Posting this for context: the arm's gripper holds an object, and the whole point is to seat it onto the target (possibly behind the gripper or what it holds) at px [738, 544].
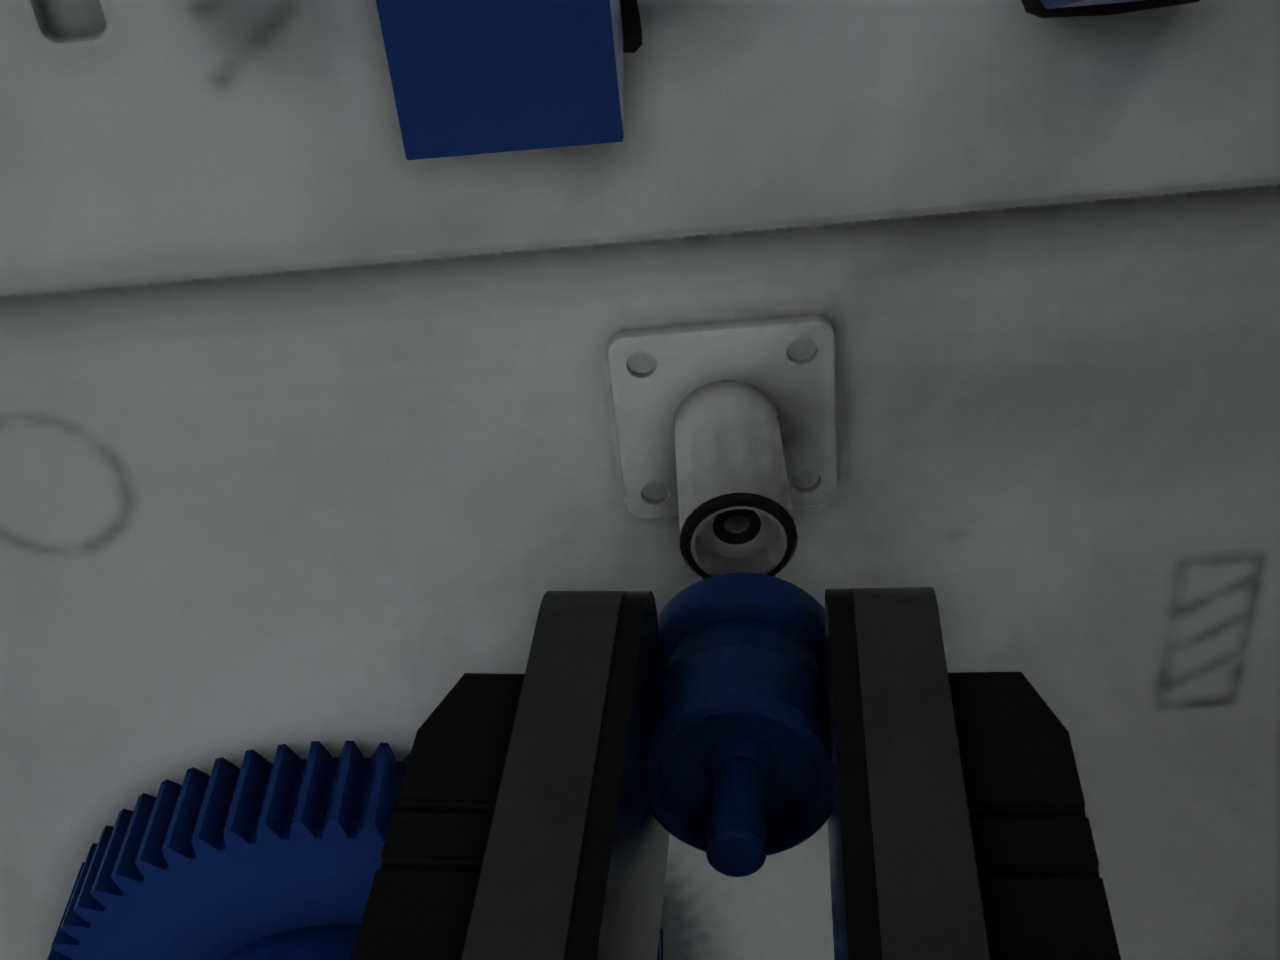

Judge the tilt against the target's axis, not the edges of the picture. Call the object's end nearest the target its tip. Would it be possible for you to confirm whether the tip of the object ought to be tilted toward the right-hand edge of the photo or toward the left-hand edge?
It ought to be tilted toward the left-hand edge.
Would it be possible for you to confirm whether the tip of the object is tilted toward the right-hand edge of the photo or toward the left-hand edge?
It is tilted toward the right-hand edge.
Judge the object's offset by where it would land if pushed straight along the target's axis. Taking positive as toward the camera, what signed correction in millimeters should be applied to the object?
+6 mm
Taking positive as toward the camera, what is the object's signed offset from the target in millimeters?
-6 mm
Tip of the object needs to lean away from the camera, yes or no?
No
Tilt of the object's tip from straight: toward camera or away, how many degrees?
Away, 10°
